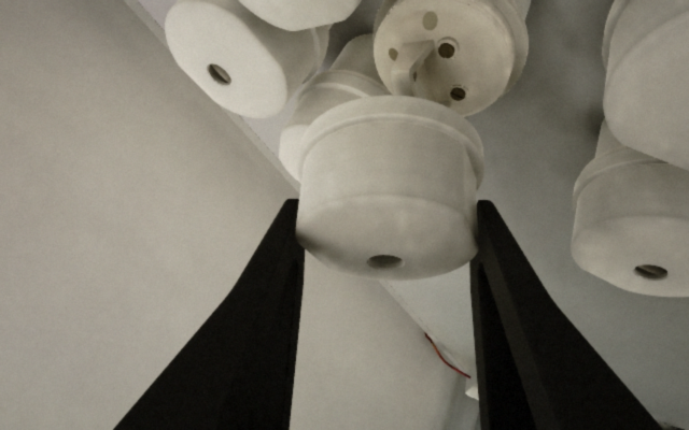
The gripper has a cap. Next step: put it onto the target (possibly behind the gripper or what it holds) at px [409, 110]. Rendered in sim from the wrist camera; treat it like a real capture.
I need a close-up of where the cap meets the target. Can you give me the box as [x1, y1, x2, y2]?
[270, 50, 580, 360]
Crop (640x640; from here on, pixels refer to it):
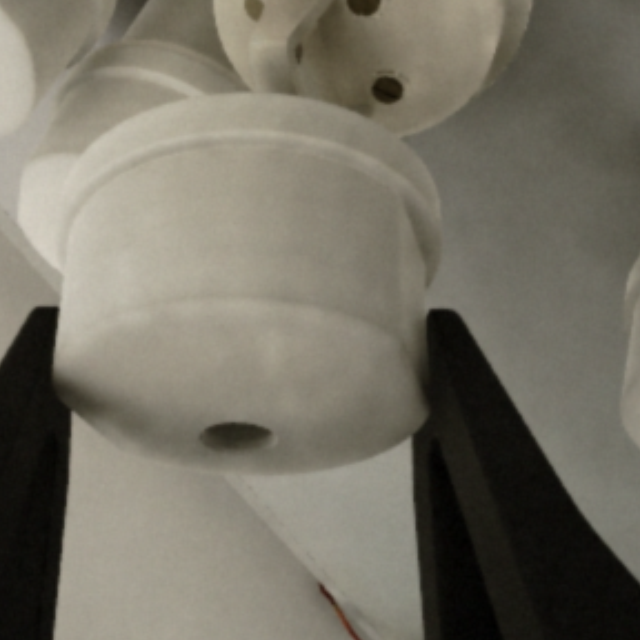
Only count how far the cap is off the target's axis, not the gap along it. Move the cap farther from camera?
No
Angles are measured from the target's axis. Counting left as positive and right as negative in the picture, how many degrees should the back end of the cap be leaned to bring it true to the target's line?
18°
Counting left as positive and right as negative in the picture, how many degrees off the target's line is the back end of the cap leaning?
-18°
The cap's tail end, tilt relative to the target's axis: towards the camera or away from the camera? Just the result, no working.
Towards
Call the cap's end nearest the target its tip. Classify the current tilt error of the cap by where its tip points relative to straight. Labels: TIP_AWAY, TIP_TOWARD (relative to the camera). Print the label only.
TIP_AWAY
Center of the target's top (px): (287, 124)
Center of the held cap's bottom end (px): (245, 228)
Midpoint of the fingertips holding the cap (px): (239, 332)
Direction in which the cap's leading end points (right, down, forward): [0.08, -0.86, 0.50]
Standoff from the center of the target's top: 16.4 mm
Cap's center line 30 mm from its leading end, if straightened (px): (158, 411)
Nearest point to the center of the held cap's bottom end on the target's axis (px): (246, 209)
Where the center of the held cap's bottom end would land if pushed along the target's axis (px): (284, 145)
